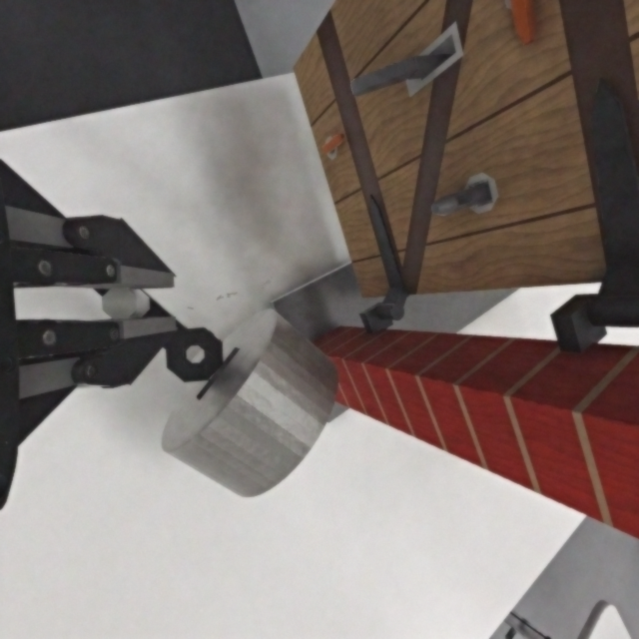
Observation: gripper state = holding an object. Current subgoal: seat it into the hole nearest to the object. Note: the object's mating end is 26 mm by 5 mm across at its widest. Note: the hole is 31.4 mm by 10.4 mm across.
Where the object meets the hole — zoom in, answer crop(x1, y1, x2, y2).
crop(60, 200, 310, 450)
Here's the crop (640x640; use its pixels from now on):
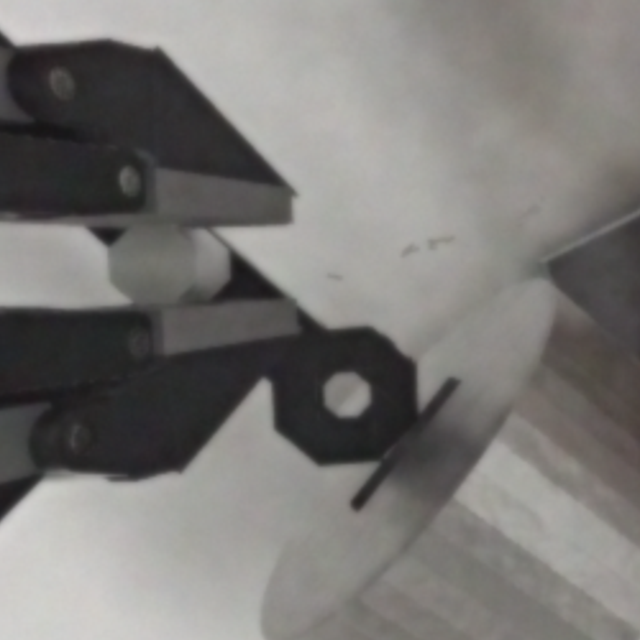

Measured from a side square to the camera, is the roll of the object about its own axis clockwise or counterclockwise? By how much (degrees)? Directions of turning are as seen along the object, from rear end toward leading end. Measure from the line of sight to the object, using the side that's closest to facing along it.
Clockwise, 10°
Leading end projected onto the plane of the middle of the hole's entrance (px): [407, 444]

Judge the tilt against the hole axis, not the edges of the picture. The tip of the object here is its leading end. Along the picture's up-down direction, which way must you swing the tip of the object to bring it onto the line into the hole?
Upward

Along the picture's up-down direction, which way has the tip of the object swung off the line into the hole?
Downward
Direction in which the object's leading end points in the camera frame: [0.71, 0.68, 0.18]

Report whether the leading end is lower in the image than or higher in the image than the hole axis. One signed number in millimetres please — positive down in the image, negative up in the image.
0.2
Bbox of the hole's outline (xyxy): [348, 376, 462, 514]
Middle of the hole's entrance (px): [405, 442]
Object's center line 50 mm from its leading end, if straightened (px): [171, 273]
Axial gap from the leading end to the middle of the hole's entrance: 1.9 mm

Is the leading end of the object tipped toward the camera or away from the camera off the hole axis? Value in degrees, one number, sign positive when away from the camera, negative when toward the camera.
-10

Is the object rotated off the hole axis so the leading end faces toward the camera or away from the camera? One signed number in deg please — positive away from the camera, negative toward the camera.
-10
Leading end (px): [399, 438]

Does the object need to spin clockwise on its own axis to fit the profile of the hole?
No

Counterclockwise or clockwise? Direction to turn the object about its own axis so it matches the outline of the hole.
Counterclockwise

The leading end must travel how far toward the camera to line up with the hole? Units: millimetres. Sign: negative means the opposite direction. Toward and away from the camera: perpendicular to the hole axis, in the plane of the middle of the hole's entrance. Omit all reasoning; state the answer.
-2.2

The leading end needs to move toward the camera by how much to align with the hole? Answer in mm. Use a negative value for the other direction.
-2.2
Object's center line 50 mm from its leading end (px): [190, 261]
